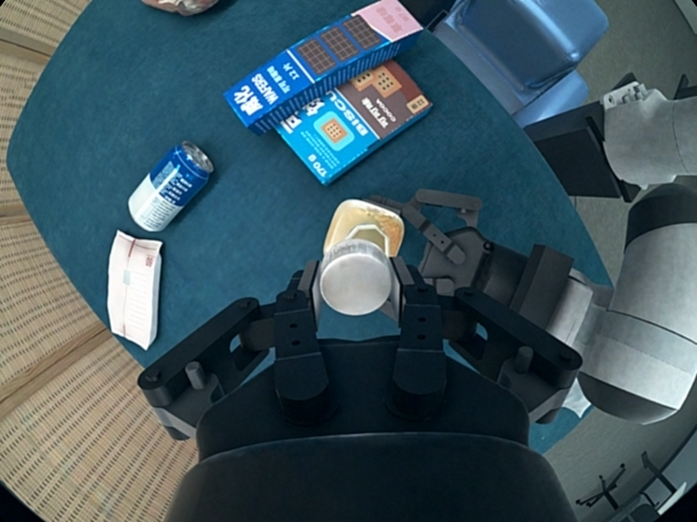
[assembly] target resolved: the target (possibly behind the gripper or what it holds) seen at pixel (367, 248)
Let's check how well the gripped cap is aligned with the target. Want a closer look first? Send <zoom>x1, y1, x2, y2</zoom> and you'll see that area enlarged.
<zoom>270, 200, 410, 340</zoom>
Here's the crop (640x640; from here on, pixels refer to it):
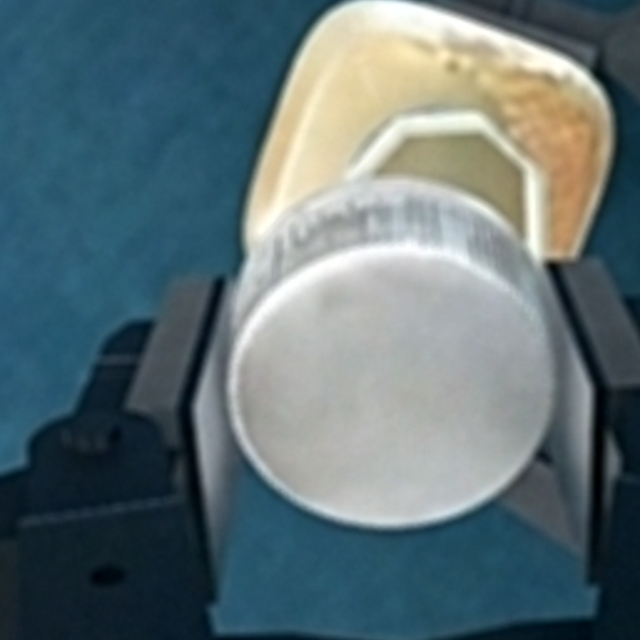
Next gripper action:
Swing the gripped cap's tail end 14.1 deg up in the image, pivoting on its leading end. Move the gripped cap 9 mm right and 5 mm up in the image. Then push it straight on.
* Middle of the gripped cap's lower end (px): [389, 321]
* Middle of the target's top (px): [447, 223]
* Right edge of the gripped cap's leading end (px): [545, 321]
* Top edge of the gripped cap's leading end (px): [390, 174]
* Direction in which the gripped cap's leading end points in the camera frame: [0.00, -0.43, 0.90]
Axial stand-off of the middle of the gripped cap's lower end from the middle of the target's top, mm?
Hard to tell when looking along the axis: probably 26 to 47 mm. A side view would help.
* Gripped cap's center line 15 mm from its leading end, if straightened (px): [393, 353]
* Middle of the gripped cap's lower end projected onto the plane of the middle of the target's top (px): [382, 260]
